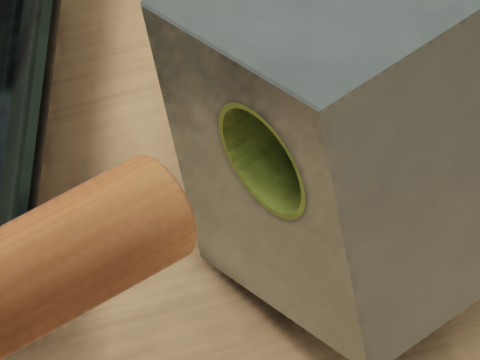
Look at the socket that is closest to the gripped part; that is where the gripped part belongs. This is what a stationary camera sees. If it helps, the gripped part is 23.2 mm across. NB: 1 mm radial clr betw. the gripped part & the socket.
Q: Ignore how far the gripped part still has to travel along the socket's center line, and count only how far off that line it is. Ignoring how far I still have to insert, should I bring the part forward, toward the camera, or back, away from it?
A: I should bring it forward.

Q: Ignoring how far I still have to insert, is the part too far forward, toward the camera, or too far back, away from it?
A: It's too far back.

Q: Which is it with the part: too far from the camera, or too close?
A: Too far from the camera, 4 mm.

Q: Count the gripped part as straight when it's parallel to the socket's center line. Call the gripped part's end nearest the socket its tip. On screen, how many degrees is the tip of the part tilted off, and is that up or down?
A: 4°, down

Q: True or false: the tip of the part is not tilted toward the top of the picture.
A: True

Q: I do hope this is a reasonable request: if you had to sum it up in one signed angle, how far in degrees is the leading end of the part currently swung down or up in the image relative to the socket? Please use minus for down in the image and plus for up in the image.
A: -4°

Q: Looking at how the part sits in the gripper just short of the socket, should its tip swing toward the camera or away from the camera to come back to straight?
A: Its tip should swing 4° toward the camera.

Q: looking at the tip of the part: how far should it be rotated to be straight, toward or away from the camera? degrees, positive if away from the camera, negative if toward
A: -4°

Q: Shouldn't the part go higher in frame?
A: No

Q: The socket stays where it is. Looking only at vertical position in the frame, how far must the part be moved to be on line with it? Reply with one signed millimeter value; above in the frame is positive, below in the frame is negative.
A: -3 mm

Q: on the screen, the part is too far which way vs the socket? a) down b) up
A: b
